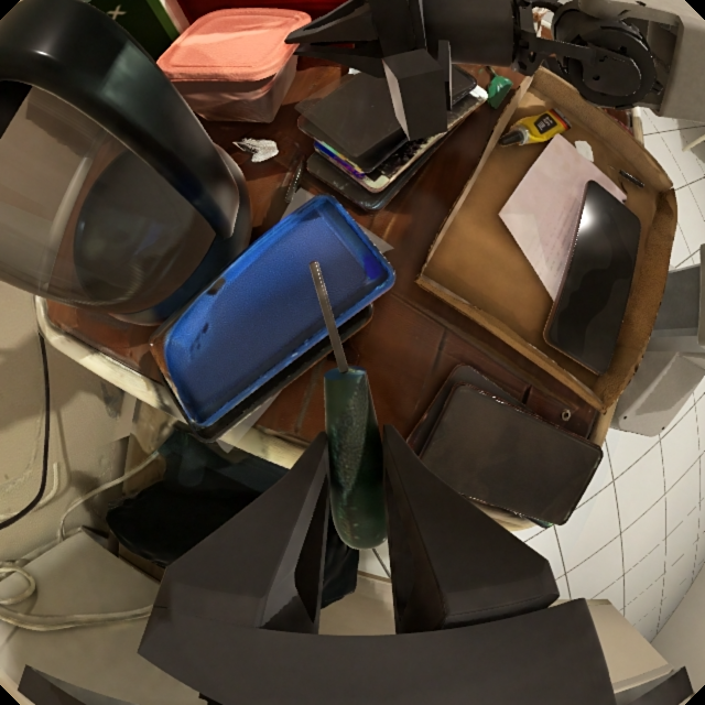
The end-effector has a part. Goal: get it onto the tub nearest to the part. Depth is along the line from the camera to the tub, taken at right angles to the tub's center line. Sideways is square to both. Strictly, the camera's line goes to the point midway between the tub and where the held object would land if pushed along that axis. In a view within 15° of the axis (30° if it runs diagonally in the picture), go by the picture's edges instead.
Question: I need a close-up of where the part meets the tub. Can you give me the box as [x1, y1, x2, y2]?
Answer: [100, 0, 400, 300]
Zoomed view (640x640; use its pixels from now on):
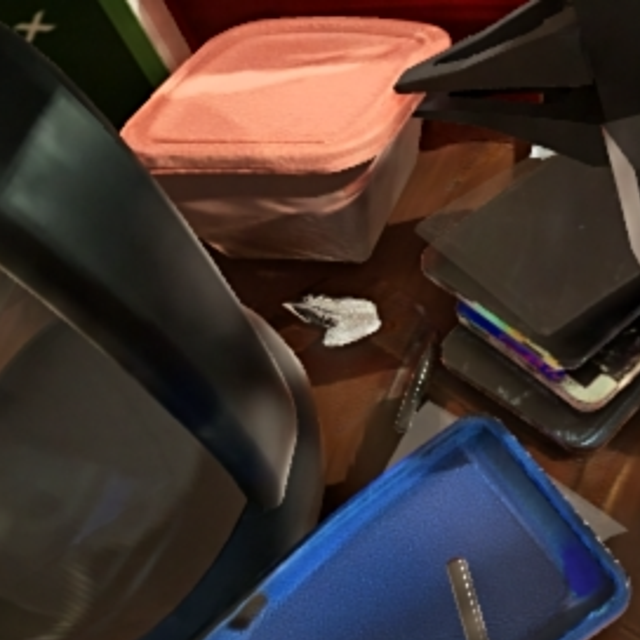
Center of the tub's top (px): (280, 114)
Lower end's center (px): (286, 91)
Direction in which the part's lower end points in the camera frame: [-0.08, 0.09, 0.99]
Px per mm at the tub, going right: 2.6
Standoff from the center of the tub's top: 10.1 mm
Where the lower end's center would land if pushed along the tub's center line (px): (293, 109)
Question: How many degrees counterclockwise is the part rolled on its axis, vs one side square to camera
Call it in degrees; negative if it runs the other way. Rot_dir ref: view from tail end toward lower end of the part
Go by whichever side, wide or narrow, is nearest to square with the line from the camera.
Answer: -32
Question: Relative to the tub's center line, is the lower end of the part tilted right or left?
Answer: Left
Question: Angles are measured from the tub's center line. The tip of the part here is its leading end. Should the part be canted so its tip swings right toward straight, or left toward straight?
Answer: Right
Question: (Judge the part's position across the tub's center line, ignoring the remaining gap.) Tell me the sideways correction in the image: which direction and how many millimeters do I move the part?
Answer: Left, 5.5 mm
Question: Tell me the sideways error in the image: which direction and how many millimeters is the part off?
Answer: Right, 5.5 mm
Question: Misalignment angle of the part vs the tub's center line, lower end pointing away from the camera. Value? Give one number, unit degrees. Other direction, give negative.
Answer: -3
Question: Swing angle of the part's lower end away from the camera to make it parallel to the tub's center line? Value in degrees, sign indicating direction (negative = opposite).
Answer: +3
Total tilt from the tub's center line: 8 deg
